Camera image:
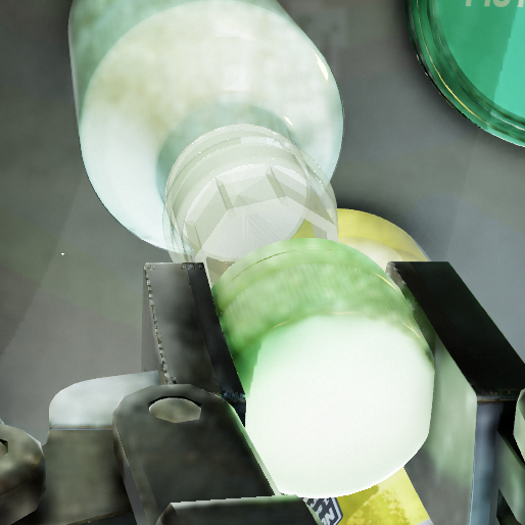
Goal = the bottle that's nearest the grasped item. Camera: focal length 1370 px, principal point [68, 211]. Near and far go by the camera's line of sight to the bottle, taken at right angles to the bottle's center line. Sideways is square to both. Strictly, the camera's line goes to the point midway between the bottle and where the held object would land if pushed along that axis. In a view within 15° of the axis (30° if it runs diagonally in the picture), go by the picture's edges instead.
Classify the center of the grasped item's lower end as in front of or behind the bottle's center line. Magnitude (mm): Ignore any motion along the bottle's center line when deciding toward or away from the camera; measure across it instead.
in front, 0.1 mm
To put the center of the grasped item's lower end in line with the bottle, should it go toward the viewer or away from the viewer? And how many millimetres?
away, 0.1 mm
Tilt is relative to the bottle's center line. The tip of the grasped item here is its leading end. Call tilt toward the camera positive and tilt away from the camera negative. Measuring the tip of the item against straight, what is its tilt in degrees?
+4°
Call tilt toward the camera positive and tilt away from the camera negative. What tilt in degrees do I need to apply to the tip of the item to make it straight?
-4°
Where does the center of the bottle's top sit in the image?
[270, 268]
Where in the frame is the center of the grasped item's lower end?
[298, 330]
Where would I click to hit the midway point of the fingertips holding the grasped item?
[290, 335]
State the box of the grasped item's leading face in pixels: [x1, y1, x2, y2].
[195, 236, 401, 418]
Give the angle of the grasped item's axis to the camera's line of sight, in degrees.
31 degrees
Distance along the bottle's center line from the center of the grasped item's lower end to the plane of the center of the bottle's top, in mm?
20.7 mm
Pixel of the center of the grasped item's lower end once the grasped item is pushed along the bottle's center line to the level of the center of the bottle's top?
[271, 267]
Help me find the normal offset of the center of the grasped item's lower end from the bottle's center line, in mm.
0.2 mm
